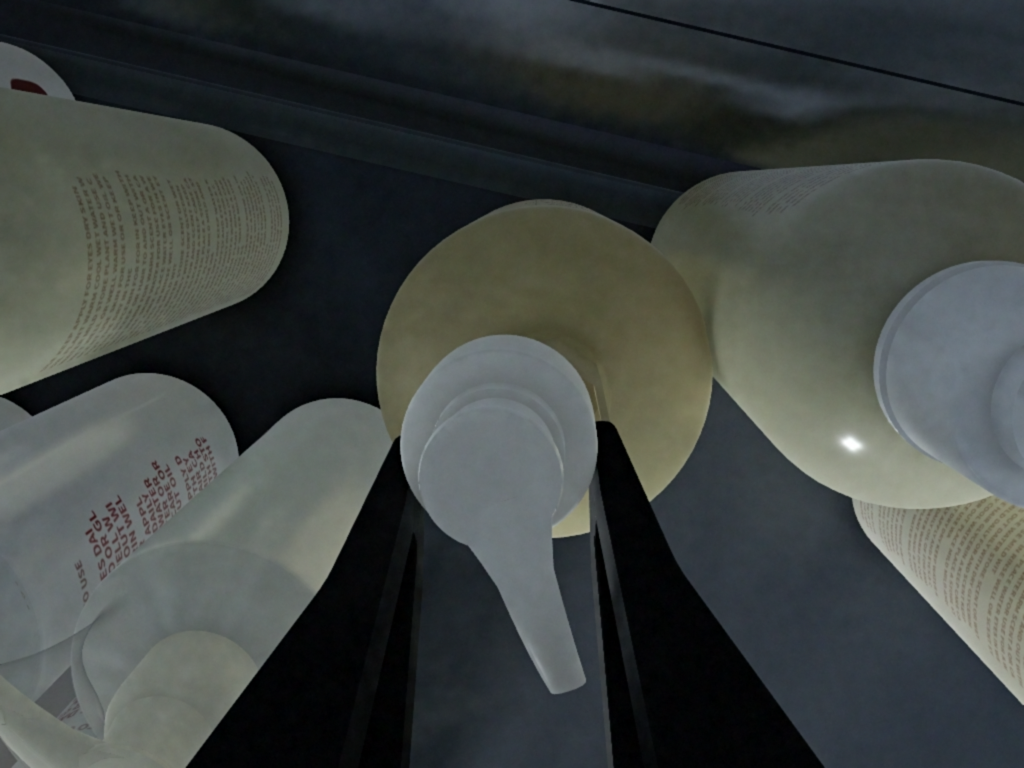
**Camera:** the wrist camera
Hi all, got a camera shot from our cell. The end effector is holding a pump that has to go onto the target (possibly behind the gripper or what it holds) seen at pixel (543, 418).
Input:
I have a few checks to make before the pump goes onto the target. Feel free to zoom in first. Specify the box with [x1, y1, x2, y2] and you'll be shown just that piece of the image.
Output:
[240, 220, 650, 630]
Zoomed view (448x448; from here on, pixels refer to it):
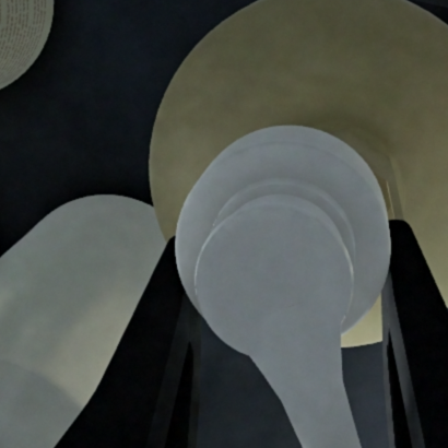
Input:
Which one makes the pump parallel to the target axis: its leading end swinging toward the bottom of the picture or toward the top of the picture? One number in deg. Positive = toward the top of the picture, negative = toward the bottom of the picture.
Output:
4.2
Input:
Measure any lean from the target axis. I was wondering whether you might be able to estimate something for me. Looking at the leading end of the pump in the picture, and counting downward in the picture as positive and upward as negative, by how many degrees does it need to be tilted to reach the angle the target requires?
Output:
-4.2°
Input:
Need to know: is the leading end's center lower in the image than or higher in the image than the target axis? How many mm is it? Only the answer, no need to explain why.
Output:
higher, 1.7 mm
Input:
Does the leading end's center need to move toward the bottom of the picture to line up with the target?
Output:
yes
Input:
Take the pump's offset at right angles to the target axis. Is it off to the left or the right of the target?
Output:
left
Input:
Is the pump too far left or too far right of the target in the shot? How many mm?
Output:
Left, 6.5 mm
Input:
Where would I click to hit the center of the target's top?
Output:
(331, 217)
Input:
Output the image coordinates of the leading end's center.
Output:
(289, 222)
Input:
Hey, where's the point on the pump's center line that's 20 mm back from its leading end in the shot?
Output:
(282, 249)
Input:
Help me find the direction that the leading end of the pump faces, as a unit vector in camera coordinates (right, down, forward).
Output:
[0.04, -0.14, 0.99]
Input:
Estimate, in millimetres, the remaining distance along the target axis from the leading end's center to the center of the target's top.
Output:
Unclear from nearly end-on: roughly 0 to 16 mm. A side view would help.
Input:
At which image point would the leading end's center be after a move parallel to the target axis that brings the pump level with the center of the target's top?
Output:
(291, 206)
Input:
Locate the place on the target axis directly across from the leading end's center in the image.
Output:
(331, 233)
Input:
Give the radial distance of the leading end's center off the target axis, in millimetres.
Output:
6.7 mm
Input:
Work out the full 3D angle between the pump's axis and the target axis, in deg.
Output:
4.2°
